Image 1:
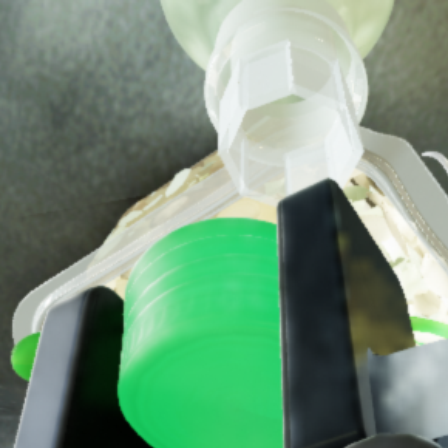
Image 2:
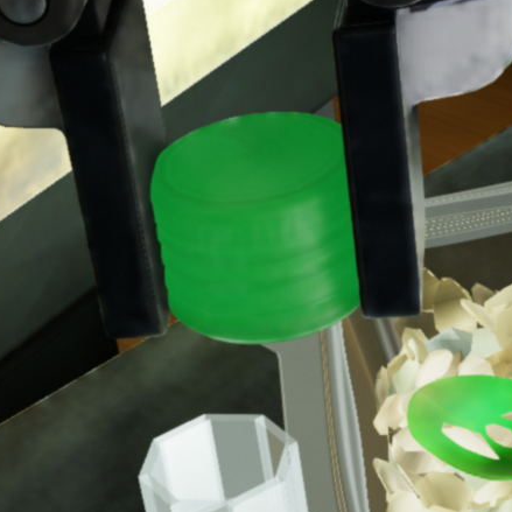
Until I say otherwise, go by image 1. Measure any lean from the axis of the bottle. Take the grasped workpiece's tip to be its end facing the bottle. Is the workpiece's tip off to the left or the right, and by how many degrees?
The left, 2°
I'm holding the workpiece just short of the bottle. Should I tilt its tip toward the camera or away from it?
Away from the camera.
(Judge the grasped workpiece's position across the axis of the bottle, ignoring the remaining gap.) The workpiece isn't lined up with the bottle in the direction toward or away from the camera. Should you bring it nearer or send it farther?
Nearer
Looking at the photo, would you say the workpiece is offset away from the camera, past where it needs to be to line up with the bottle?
Yes
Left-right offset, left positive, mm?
8.1 mm
